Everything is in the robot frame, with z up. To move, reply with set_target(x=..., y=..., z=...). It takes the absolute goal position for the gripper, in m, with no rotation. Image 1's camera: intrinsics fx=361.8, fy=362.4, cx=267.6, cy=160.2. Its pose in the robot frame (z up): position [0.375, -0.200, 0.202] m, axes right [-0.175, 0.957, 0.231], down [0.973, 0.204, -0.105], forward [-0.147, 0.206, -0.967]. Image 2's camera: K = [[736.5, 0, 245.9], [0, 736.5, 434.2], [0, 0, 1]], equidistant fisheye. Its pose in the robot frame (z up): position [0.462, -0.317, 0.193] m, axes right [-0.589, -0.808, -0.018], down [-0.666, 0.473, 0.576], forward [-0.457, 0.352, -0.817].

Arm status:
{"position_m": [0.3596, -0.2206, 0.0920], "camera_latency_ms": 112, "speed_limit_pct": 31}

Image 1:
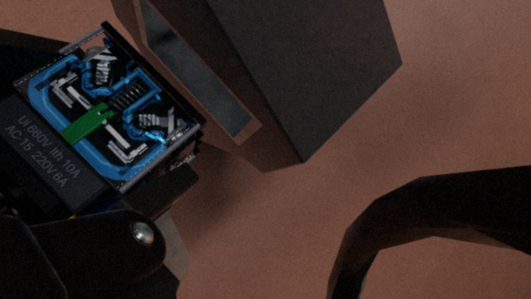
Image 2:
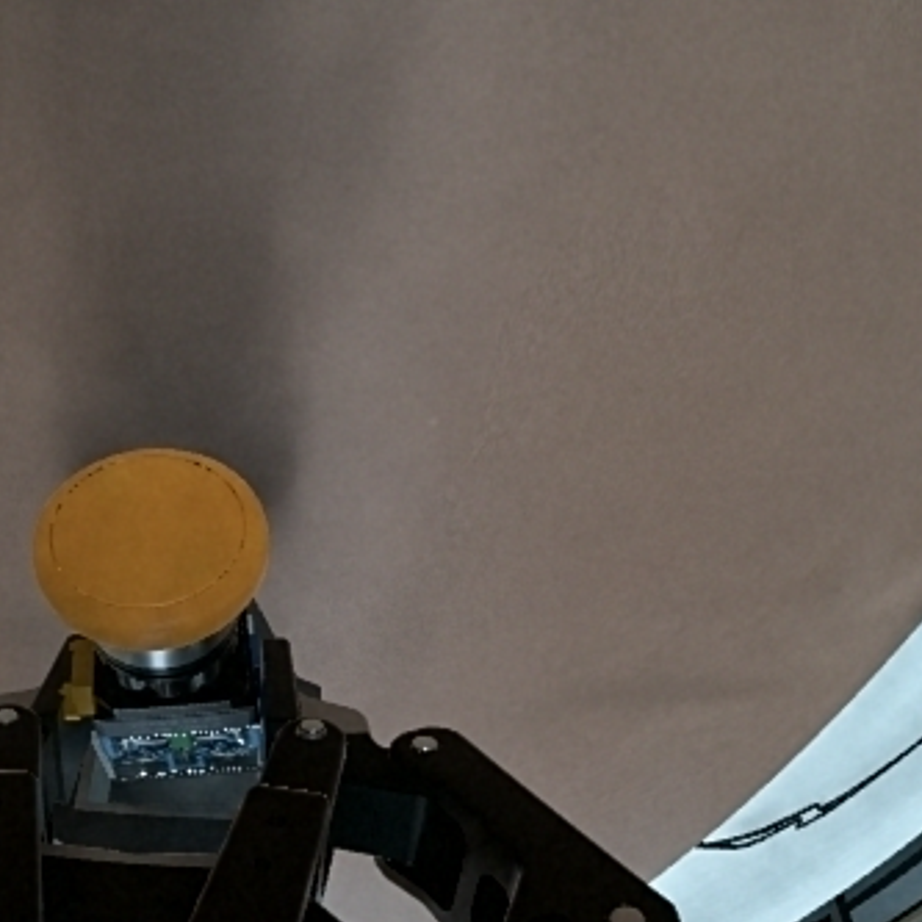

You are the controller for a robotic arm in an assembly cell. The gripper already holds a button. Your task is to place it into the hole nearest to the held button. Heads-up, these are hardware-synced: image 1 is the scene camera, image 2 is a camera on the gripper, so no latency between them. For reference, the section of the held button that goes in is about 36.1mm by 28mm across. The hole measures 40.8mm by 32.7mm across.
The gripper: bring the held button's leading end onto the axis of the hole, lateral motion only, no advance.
set_target(x=0.3612, y=-0.2183, z=0.0932)
